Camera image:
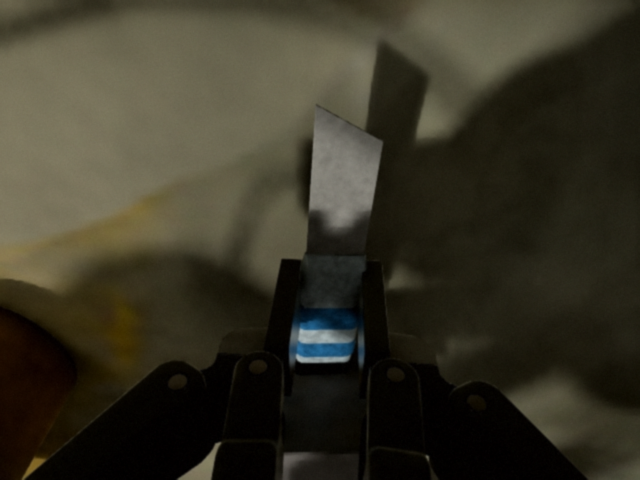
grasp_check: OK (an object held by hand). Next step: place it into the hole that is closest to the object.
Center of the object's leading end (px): (323,358)
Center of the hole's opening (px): (322,364)
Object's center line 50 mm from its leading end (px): (334,261)
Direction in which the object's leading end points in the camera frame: [-0.07, 0.78, 0.62]
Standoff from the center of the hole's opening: 4.4 mm
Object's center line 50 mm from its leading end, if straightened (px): (307,259)
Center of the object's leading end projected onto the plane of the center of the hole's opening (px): (324,365)
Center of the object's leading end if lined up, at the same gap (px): (321,357)

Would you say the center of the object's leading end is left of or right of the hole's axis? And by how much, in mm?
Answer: Right, 0.4 mm

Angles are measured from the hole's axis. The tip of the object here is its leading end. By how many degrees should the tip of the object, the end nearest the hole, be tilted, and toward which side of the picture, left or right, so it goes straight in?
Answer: 9.6° to the right

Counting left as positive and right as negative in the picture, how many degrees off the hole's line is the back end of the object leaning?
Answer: -9.6°

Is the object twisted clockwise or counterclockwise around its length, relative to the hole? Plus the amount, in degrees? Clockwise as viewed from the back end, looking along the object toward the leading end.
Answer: Counterclockwise, 5.4°

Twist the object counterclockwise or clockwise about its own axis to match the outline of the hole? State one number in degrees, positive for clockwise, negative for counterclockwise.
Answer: 5.4

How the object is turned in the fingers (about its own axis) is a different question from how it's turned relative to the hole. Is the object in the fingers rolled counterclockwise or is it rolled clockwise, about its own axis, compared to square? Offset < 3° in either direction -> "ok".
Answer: Counterclockwise

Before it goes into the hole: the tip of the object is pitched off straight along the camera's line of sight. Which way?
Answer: Away from the lens

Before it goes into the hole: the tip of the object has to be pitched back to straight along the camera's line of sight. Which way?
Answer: Toward the lens
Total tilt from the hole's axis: 10.0°
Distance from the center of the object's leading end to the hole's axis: 0.6 mm
